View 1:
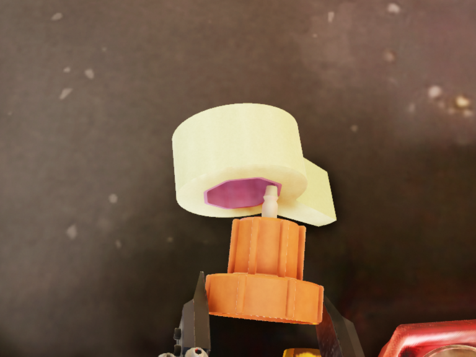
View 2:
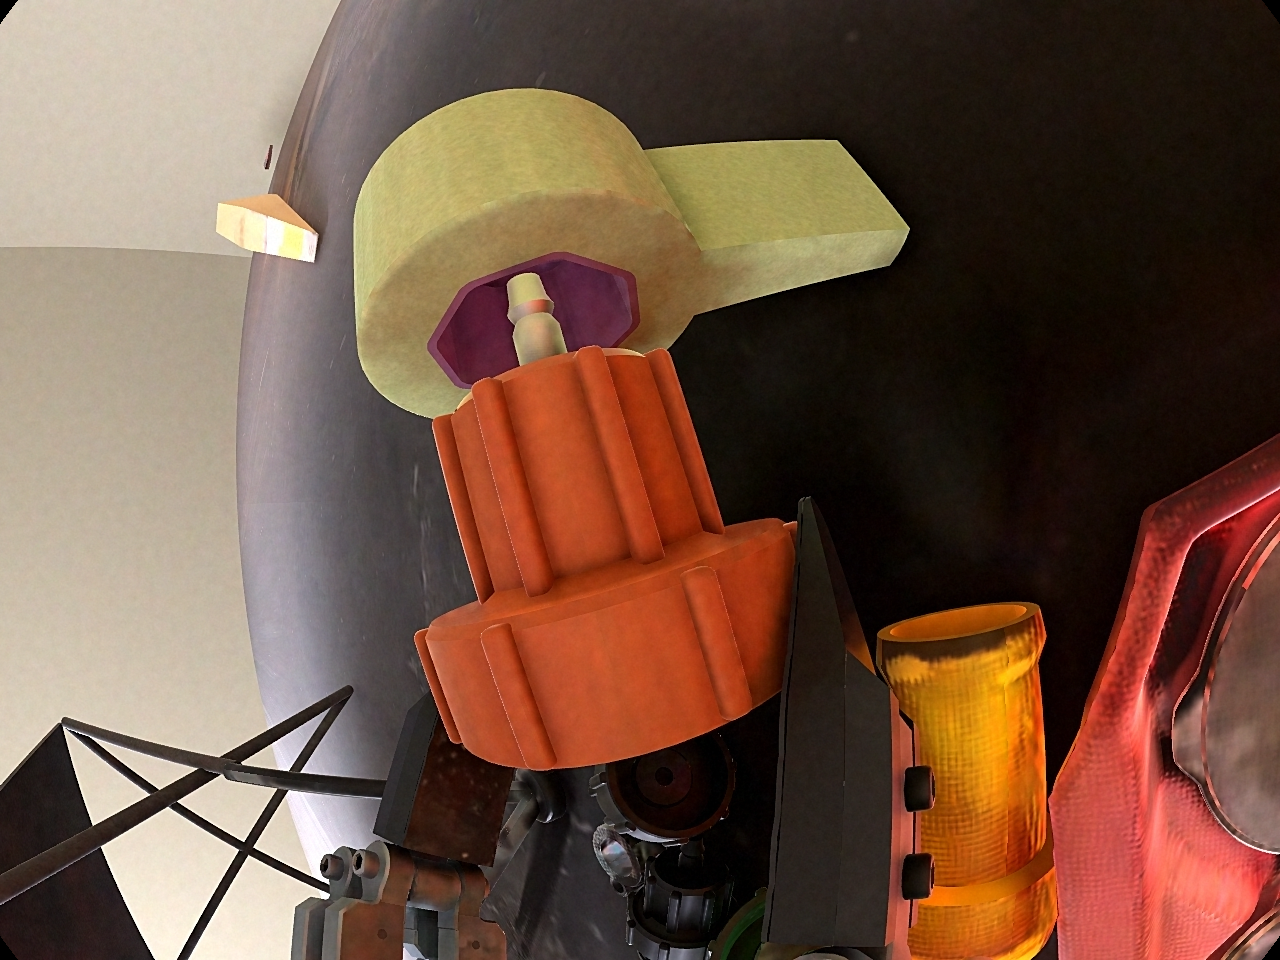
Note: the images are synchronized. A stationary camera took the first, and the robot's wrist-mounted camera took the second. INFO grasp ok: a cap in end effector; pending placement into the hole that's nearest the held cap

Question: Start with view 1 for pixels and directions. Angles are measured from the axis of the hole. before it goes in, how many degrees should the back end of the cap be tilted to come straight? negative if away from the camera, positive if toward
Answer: +7°
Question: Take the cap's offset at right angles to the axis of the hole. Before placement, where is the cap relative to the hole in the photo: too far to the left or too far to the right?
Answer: It's too far to the right.
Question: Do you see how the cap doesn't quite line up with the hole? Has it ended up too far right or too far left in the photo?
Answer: It's ended up too far right.
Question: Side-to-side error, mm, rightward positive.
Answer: 17 mm
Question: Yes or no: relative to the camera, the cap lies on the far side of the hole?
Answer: No
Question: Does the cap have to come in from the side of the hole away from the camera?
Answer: No
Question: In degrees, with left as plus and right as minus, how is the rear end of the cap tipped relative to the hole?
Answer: +13°
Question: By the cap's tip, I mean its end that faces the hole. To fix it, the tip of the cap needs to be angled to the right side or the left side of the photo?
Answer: It needs to be angled to the left side.
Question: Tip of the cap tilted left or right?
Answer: Right
